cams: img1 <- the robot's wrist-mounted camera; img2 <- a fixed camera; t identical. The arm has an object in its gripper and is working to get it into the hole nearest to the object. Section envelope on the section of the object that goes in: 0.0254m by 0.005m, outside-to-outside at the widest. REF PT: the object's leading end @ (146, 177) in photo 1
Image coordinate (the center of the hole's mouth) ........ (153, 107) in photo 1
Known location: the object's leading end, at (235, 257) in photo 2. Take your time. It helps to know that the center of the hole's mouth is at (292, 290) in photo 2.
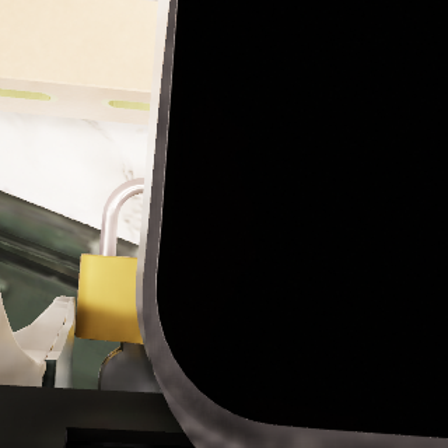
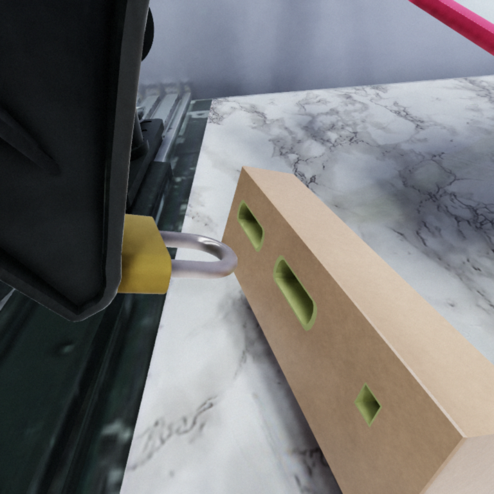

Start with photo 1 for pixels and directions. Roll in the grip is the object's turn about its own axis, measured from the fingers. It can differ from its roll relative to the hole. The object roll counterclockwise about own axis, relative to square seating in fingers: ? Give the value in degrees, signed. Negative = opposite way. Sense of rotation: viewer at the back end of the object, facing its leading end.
7
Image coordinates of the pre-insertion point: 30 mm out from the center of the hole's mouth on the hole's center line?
(145, 198)
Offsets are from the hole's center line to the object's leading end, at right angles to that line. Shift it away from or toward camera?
Away
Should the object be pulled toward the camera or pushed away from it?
pushed
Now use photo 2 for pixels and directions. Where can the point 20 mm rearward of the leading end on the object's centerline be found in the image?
(172, 253)
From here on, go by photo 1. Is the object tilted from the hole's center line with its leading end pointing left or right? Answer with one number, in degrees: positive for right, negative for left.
-1
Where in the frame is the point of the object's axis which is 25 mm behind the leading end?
(140, 260)
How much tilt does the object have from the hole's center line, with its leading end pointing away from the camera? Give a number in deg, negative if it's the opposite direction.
1
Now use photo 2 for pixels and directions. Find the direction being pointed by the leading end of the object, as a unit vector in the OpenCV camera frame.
[0.91, 0.08, 0.42]
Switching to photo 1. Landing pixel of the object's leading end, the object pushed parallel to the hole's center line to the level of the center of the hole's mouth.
(153, 98)
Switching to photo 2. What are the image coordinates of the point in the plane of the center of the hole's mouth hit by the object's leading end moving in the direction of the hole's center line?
(303, 262)
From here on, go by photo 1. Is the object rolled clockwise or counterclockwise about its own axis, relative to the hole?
Counterclockwise
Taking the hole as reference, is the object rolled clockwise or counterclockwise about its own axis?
Counterclockwise
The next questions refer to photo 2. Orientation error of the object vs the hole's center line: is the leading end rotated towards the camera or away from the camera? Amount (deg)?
Away, 1 degree
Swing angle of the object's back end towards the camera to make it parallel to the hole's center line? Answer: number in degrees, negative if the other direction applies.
-1
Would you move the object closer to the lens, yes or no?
No
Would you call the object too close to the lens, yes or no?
Yes
